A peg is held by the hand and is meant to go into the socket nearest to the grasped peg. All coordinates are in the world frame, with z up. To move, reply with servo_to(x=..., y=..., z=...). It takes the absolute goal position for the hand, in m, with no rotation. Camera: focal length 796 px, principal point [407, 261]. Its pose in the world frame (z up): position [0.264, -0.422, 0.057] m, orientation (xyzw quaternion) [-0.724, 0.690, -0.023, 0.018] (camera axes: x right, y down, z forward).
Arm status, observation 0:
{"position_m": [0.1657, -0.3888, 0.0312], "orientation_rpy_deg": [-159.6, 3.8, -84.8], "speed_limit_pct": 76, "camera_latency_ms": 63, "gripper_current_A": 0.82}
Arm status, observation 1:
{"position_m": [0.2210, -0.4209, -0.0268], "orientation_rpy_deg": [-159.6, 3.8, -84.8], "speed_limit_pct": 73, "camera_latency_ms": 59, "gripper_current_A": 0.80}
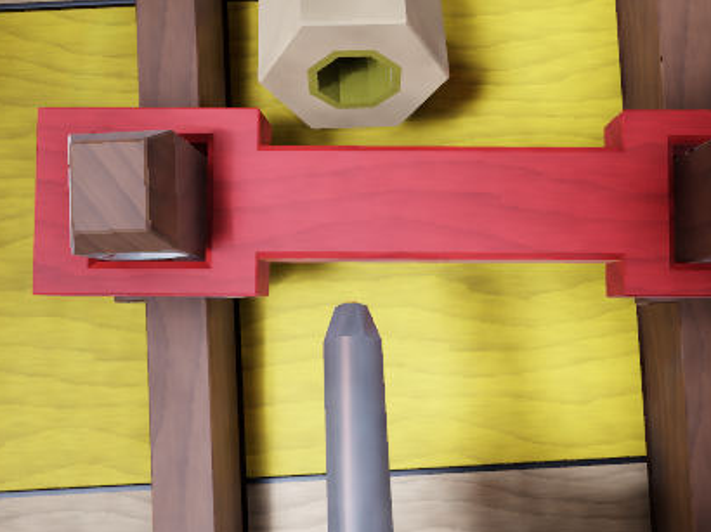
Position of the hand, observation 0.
[0.1657, -0.3888, 0.0312]
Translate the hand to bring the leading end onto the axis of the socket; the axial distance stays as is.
servo_to(x=0.2201, y=-0.4229, z=-0.0297)
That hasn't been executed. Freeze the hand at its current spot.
servo_to(x=0.2210, y=-0.4209, z=-0.0268)
